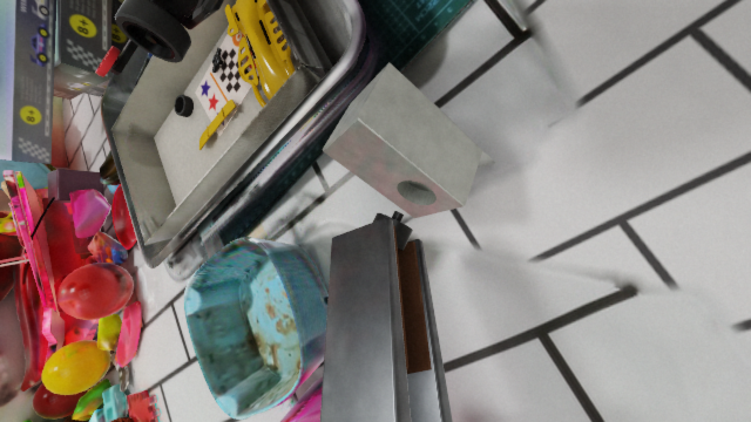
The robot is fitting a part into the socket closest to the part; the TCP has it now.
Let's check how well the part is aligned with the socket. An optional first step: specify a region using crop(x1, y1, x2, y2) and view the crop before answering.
crop(350, 140, 470, 260)
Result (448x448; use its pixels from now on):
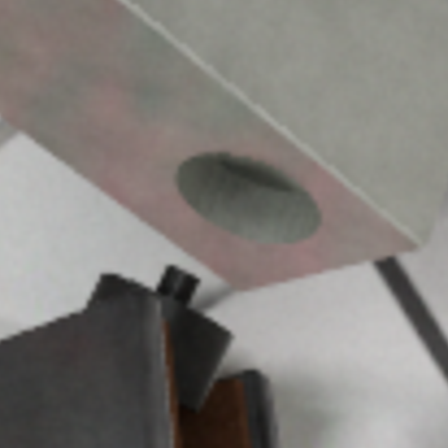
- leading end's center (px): [183, 273]
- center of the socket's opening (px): [247, 200]
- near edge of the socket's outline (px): [263, 163]
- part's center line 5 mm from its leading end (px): [163, 313]
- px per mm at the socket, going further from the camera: 4.4
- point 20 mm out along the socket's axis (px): [185, 349]
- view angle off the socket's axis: 60°
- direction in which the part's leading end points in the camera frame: [0.45, -0.89, 0.12]
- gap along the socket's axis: 12.8 mm
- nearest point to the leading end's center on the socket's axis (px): [208, 293]
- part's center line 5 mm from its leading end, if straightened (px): [167, 311]
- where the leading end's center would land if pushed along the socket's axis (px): [223, 179]

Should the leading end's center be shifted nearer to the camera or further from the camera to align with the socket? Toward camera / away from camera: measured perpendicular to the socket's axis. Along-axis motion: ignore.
further

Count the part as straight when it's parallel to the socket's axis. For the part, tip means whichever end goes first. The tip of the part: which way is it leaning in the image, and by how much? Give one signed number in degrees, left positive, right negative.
-3°

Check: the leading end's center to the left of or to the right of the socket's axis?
left

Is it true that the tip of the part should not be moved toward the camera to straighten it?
Yes
